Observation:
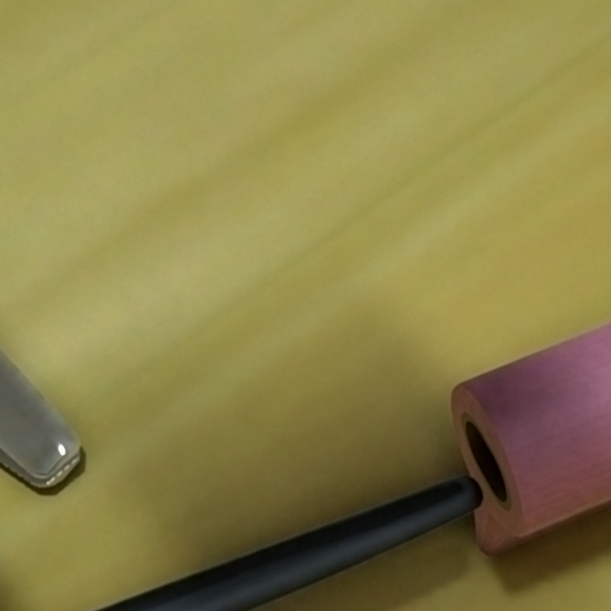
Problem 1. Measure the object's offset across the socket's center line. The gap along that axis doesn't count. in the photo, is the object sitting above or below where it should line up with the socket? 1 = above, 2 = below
2
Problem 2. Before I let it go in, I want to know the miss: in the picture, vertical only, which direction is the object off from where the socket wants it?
Down
